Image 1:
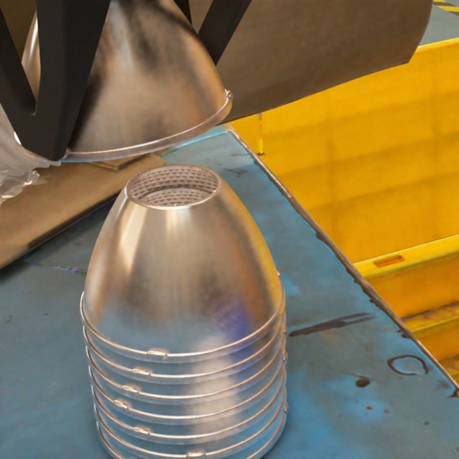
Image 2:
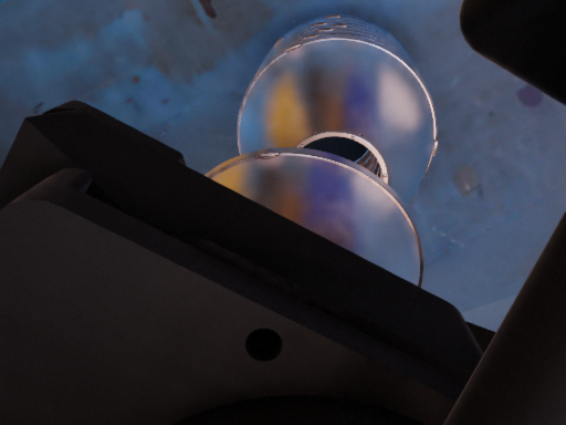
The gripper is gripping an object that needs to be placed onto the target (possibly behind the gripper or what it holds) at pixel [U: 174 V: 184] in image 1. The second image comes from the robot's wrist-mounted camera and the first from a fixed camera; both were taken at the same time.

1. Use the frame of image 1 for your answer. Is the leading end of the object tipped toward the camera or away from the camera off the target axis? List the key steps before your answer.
Leading end at [123, 119]
30 mm back along its center line: [105, 28]
If it were straight, that would be at [114, 29]
The difference has a component of 1.8 px away from the camera
At about 0.92 px/mm, that's 1.8 / 0.92 = 2.0 mm
Its rear end leans asin(2.0 / 30) = 4° that way, so its leading end points toward the camera
So: Toward
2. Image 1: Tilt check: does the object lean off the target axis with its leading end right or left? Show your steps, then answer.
Leading end at [123, 119]
30 mm back along its center line: [105, 28]
If it were straight, that would be at [114, 29]
The difference has a component of 9.0 px left
At about 3.24 px/mm, that's 9.0 / 3.24 = 2.8 mm
Its rear end leans asin(2.8 / 30) = 5° that way, so its leading end points right
So: Right
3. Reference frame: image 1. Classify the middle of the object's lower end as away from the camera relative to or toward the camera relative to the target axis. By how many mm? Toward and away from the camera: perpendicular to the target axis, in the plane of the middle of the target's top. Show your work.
Image 1: leading end at [123, 119], target at [174, 184]
Image 2: leading end at [294, 262], target at [334, 182]
Let g be the gap along the axis, d the offset away from image 1's camera, and s the offset to the right in image 1
s ≈ -14.3 mm
In image 1 it looks 22.3 mm out along the axis: 0.9 g + 0.44 d + 0.01 s = 22.3
In image 2 it looks -10.6 mm across the axis (right is positive): -0.98 d - 0.22 s = -10.6
Solving: g = 18.1 mm, d = 14.0 mm
So: 14.0 mm away
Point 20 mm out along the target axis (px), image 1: [169, 127]
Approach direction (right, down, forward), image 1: [0.04, 0.87, 0.49]
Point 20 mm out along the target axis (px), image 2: [333, 211]
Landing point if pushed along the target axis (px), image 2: [298, 233]
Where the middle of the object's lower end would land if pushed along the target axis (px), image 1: [129, 169]
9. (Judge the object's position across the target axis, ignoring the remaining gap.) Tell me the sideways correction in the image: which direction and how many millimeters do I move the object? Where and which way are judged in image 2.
Right, 9.4 mm
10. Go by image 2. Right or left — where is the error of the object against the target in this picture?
Left
